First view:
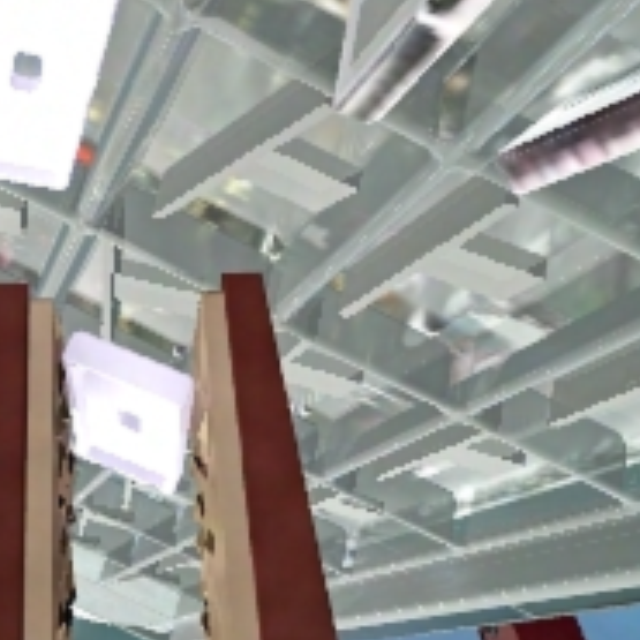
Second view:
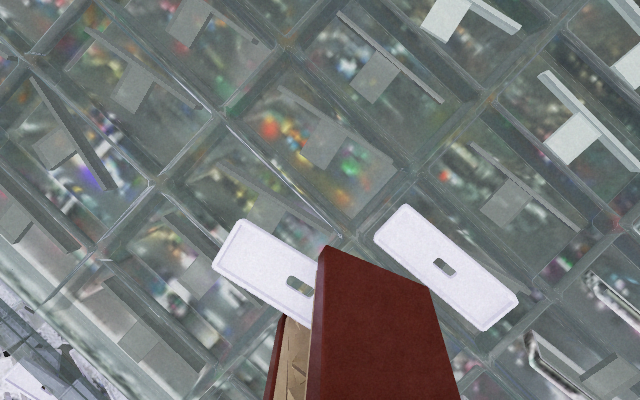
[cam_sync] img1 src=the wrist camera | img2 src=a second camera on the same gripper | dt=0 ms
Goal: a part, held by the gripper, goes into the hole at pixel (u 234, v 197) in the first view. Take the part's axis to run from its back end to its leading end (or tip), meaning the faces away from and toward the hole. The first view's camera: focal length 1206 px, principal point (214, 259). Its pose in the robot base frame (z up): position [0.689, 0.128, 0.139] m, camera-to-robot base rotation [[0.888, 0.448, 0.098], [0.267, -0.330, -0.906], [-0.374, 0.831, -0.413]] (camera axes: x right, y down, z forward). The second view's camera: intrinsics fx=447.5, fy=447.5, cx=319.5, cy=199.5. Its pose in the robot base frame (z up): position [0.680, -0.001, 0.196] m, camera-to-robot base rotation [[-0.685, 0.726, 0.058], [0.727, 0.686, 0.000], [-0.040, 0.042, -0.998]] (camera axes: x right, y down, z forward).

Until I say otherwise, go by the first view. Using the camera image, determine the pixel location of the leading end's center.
(136, 407)
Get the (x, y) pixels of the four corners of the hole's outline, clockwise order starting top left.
(185, 25), (438, 157), (268, 316), (88, 225)
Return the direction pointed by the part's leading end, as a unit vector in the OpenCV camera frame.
[0.38, -0.84, 0.38]
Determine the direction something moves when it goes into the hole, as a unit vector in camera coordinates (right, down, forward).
[0.37, -0.83, 0.41]
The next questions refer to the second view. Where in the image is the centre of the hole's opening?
(385, 335)
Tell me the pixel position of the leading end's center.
(300, 285)
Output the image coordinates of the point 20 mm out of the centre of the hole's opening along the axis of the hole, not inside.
(396, 370)
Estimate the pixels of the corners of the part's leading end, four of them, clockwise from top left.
(242, 216), (390, 306), (359, 355), (213, 264)
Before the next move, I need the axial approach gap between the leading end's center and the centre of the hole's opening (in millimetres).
14.2 mm
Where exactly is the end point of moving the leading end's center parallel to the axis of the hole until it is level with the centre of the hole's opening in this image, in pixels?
(305, 271)
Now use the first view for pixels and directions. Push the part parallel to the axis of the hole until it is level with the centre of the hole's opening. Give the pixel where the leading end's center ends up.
(188, 291)
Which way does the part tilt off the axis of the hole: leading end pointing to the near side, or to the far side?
Near side
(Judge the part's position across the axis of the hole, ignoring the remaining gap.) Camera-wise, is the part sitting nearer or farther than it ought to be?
farther
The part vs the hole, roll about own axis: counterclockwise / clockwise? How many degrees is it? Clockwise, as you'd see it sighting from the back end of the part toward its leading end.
Counterclockwise, 12°
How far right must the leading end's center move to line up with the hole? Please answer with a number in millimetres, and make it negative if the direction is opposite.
+0.3
